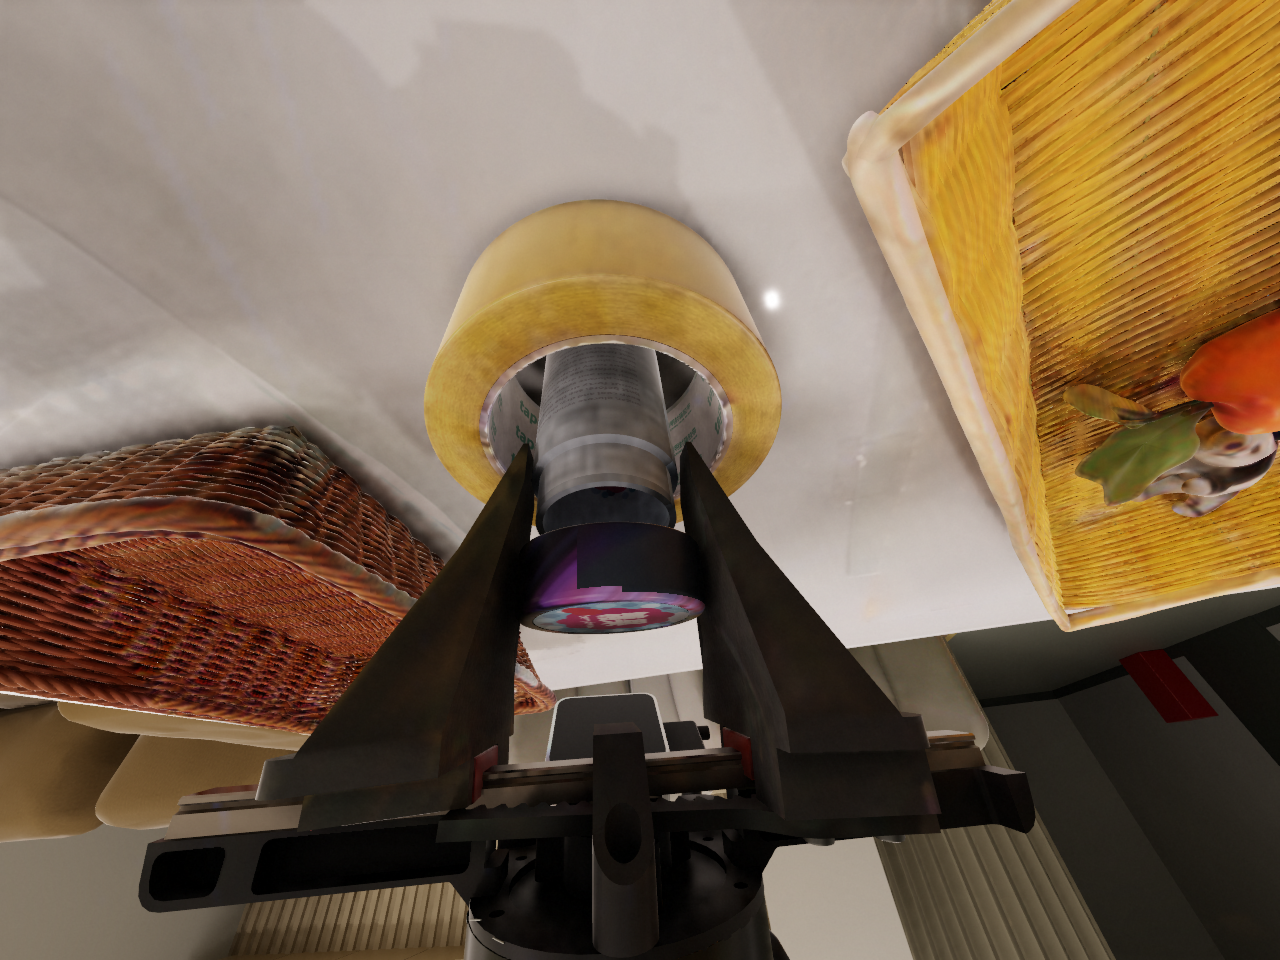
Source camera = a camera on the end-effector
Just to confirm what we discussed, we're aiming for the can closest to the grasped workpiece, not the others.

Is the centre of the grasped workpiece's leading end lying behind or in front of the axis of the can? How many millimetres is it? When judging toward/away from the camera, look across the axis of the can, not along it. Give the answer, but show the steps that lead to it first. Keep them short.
Leading end at [610, 555], can at [607, 524]
Gap along the axis ≈ 8.0 mm
Pushed straight on, it lands at [609, 531]
Its miss has a component of 6.6 px away from the viewer
Scale that way ≈ 1.85 px/mm
Offset = 6.6 / 1.85 = 3.6 mm
Answer: 3.6 mm behind
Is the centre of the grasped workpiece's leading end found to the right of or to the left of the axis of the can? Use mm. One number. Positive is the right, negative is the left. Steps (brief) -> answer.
Leading end at [610, 555], can at [607, 524]
Gap along the axis ≈ 8.0 mm
Pushed straight on, it lands at [609, 531]
Its miss has a component of 2.4 px to the right
Scale that way ≈ 3.47 px/mm
Offset = 2.4 / 3.47 = 0.7 mm
Answer: +0.7
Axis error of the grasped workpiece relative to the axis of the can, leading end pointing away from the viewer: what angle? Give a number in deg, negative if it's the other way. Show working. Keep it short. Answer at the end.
If it were straight, the grasped workpiece would be seen about 62° from end-on
It's seen about 71° from end-on
Its tail end leans 71 - 62 = 9° away from the viewer, so its leading end points toward the viewer
Answer: -9
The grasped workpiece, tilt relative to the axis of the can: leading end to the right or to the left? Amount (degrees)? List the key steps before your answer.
Leading end at [610, 555]
10 mm back along its center line: [611, 591]
If it were straight, that would be at [611, 589]
The difference has a component of 0.2 px to the left
At about 3.76 px/mm, that's 0.2 / 3.76 = 0.1 mm
Its tail end leans asin(0.1 / 10) = 1° that way, so its leading end points to the right
Answer: 1° right
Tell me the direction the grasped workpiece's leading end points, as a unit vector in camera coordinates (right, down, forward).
[-0.06, -0.87, 0.48]
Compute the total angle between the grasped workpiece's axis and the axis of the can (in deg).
10
